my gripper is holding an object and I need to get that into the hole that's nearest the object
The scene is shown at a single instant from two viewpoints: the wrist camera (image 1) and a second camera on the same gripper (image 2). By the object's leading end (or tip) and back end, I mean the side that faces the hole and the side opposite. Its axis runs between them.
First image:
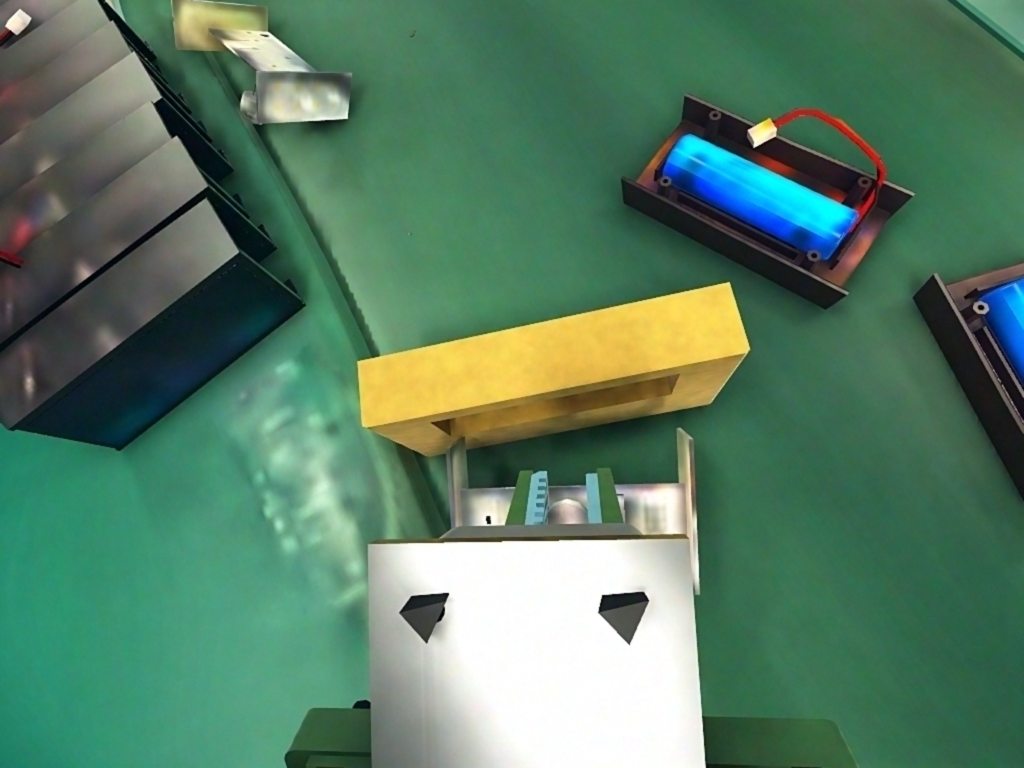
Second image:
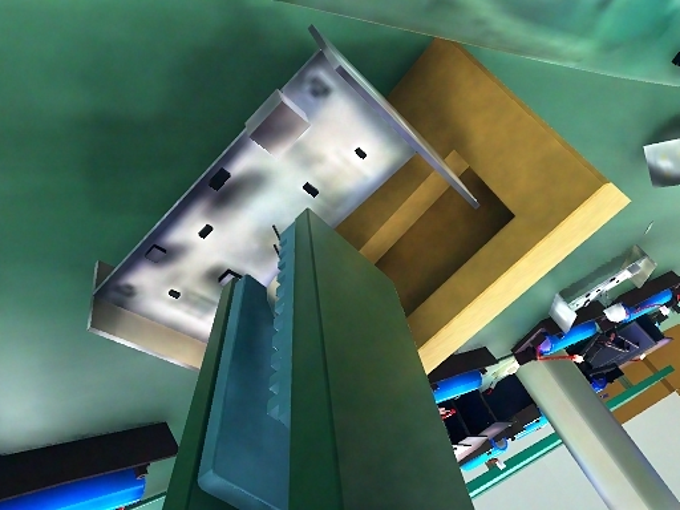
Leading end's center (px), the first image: (566, 437)
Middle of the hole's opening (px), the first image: (555, 408)
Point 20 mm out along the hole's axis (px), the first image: (567, 474)
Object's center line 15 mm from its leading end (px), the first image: (569, 487)
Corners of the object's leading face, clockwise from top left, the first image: (445, 448), (461, 436), (680, 427), (693, 439)
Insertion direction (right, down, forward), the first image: [-0.15, -0.94, 0.30]
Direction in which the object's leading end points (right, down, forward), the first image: [-0.06, -1.00, -0.06]
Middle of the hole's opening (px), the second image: (378, 286)
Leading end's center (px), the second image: (346, 278)
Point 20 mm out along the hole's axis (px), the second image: (326, 280)
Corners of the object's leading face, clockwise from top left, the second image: (245, 332), (441, 156), (480, 205), (255, 394)
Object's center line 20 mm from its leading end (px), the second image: (285, 239)
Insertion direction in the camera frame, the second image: [0.62, 0.10, 0.77]
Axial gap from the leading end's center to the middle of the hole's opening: 8.8 mm
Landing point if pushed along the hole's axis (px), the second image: (368, 280)
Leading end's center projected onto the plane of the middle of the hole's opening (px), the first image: (561, 409)
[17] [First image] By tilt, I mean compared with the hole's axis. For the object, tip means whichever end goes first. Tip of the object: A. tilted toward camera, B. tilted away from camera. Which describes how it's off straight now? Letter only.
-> A
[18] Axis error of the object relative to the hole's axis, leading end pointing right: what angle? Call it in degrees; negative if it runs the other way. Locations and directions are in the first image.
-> +7
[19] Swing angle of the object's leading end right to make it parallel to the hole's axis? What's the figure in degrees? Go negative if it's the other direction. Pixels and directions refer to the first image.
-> -7
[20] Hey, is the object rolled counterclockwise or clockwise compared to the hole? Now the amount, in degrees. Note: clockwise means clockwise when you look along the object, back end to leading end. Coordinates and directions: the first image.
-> 0°
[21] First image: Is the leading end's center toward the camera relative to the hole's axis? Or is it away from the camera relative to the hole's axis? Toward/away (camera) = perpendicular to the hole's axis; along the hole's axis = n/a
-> Away
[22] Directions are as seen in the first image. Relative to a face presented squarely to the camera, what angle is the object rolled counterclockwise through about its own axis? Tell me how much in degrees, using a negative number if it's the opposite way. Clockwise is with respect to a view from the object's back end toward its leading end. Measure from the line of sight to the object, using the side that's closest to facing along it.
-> +3
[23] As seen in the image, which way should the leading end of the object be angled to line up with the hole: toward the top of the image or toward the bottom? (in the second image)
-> top
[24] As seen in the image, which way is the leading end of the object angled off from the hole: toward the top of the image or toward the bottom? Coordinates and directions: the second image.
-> bottom
